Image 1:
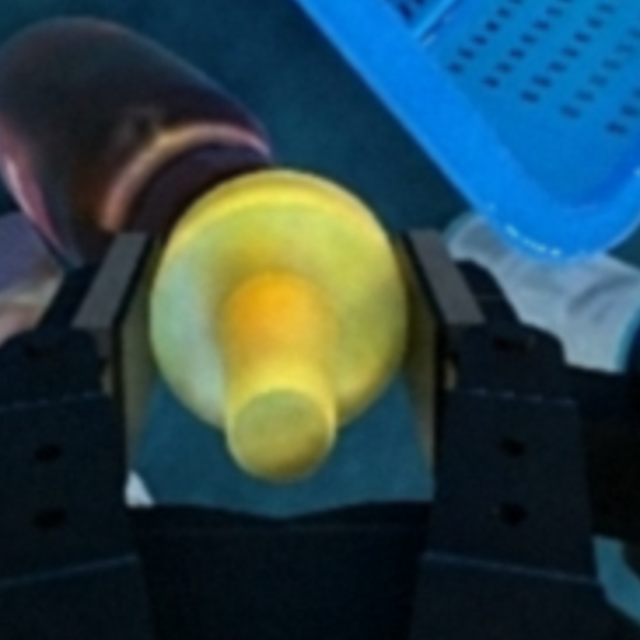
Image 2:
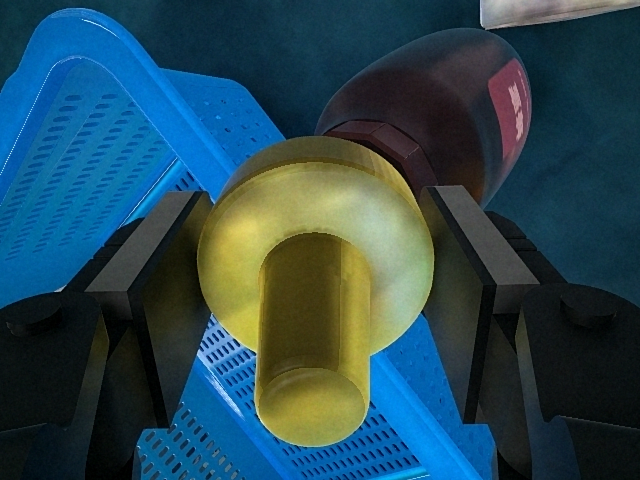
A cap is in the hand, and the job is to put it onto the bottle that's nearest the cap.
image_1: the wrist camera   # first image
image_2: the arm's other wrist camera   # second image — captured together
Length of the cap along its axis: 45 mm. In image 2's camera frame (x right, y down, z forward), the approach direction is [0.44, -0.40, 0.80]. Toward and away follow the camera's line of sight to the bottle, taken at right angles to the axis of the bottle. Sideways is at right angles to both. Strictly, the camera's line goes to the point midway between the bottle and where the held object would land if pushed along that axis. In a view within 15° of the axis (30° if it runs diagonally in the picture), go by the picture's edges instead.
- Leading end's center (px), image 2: [316, 237]
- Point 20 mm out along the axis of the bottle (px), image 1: [286, 289]
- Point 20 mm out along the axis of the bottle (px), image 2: [309, 242]
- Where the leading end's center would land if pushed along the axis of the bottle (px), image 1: [236, 250]
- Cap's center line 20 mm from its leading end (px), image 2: [315, 293]

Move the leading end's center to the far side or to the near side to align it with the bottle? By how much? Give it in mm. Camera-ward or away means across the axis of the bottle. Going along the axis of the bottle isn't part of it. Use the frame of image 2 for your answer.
Far side, 0.3 mm
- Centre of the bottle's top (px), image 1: [238, 249]

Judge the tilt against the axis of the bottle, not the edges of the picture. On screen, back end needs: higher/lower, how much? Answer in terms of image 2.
Higher, 18°

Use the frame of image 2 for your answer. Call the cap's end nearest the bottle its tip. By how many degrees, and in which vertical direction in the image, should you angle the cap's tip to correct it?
18° down

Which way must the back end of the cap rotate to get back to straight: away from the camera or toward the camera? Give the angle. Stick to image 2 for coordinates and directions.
Away from the camera, 18°

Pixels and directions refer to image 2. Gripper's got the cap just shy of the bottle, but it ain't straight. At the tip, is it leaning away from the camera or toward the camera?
Away
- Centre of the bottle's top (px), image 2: [350, 206]
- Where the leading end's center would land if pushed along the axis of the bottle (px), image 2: [351, 206]
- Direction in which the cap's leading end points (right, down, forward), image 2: [0.01, -0.44, 0.90]
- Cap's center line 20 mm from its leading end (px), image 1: [279, 340]
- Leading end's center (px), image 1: [278, 284]
